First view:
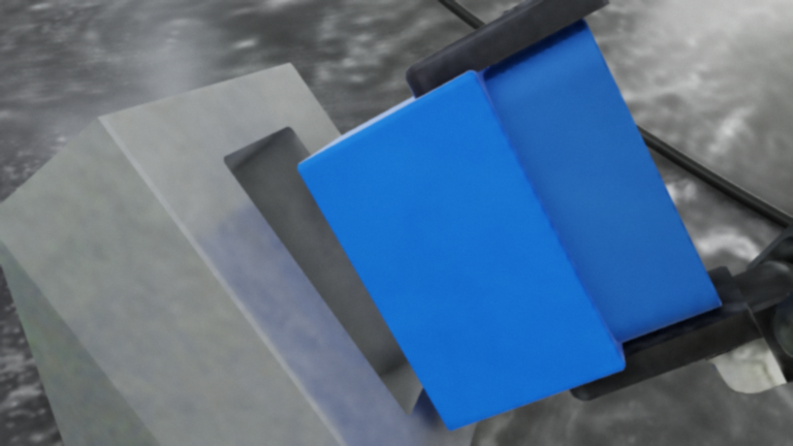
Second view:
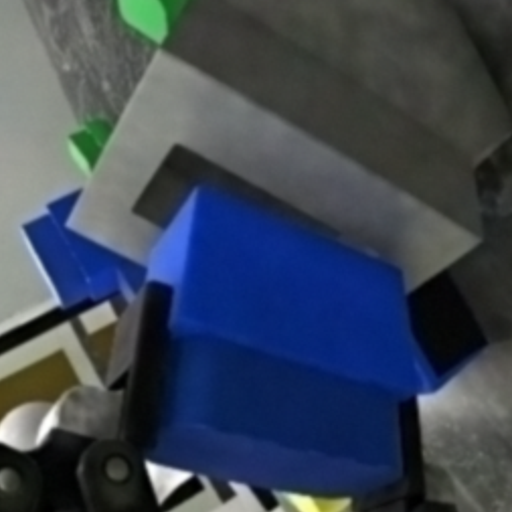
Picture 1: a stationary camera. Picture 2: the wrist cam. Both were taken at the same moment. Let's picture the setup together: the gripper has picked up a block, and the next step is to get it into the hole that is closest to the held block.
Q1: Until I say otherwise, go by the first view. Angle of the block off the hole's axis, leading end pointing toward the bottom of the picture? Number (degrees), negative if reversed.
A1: -6

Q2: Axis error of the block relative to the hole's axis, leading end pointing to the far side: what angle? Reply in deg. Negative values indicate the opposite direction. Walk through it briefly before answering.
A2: If it were straight, the block would be seen about 64° from end-on
It's seen about 68° from end-on
Its back end leans 68 - 64 = 4° to the far side, so its leading end points to the near side
Answer: -4

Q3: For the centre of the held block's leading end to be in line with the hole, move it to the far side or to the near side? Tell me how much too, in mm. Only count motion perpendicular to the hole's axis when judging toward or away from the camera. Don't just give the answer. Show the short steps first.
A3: The first view: leading end at (393, 275), hole at (345, 261)
The second view: leading end at (278, 262), hole at (253, 233)
Let g be the gap along the axis, d the offset away from the first view's camera, and s the offset downward in the first view
s ≈ 8.1 mm
In the first view it looks 7.2 mm out along the axis: 0.87 g + 0.49 d - 0.01 s = 7.2
In the second view it looks 6.2 mm out along the axis: 0.76 g - 0.56 d + 0.34 s = 6.2
Solving: g = 6.7 mm, d = 2.9 mm
Answer: near side, 2.9 mm
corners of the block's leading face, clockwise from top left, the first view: (294, 166), (342, 134), (469, 360), (450, 434)
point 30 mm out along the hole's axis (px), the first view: (455, 193)
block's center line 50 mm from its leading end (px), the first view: (609, 177)
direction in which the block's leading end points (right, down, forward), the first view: [-0.85, 0.41, 0.34]
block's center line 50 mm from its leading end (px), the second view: (274, 435)
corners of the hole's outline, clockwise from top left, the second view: (175, 141), (381, 254), (315, 304), (129, 211)
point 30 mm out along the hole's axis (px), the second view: (232, 323)
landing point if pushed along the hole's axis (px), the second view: (282, 243)
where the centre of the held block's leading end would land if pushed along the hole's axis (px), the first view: (369, 289)

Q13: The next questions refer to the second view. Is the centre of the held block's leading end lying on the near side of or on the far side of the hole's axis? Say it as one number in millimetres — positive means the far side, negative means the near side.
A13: 2.0

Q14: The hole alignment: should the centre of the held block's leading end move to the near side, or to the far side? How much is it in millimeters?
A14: near side, 2.0 mm
